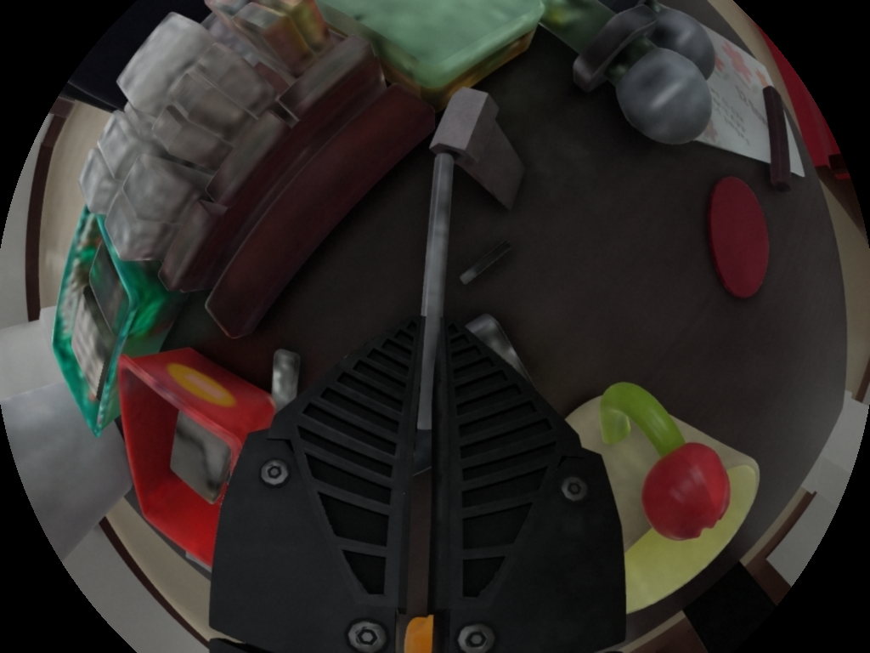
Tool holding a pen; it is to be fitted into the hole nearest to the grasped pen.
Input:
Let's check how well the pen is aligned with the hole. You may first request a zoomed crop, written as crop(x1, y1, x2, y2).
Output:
crop(380, 130, 480, 230)
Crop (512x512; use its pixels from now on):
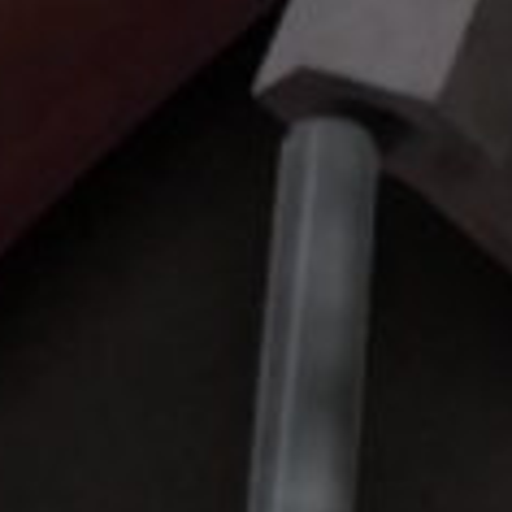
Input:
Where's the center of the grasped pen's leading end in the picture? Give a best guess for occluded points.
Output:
[330, 138]
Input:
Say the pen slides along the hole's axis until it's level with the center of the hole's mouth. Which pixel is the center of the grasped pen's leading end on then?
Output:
[339, 117]
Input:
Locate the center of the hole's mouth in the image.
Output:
[374, 130]
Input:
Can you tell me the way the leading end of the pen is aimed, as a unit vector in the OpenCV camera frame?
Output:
[0.08, -1.00, 0.04]
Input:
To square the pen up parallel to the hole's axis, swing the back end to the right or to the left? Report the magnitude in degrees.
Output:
14° left
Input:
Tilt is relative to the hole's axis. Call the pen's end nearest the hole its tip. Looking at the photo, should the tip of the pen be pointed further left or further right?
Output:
It should be pointed further right.
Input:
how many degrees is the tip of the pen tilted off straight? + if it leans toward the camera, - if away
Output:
-15°
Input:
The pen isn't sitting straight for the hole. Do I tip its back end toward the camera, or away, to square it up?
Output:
Away
